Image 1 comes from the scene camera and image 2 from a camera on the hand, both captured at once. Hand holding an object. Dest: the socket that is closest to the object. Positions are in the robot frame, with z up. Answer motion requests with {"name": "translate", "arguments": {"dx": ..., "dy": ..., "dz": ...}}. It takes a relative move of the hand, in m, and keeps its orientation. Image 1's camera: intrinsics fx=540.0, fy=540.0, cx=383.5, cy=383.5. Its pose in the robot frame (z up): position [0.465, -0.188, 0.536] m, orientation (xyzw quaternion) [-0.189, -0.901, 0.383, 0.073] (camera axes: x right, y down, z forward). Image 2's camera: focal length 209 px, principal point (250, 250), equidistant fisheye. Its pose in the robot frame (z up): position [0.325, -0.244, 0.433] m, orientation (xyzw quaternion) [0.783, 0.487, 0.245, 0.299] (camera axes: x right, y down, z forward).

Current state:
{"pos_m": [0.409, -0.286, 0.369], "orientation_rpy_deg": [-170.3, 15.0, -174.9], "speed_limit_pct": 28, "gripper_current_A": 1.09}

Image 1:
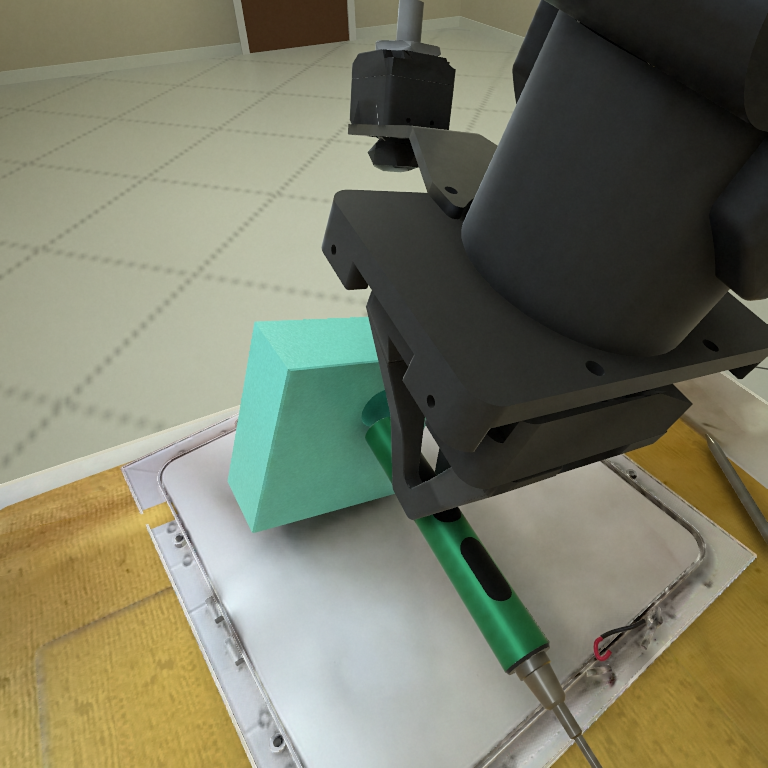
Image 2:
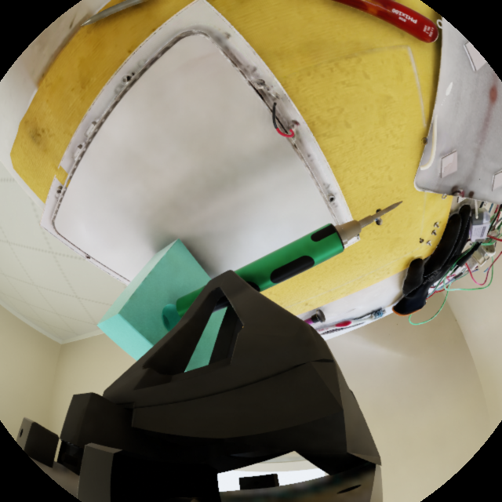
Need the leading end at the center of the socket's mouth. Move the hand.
{"name": "translate", "arguments": {"dx": -0.002, "dy": -0.005, "dz": 0.006}}
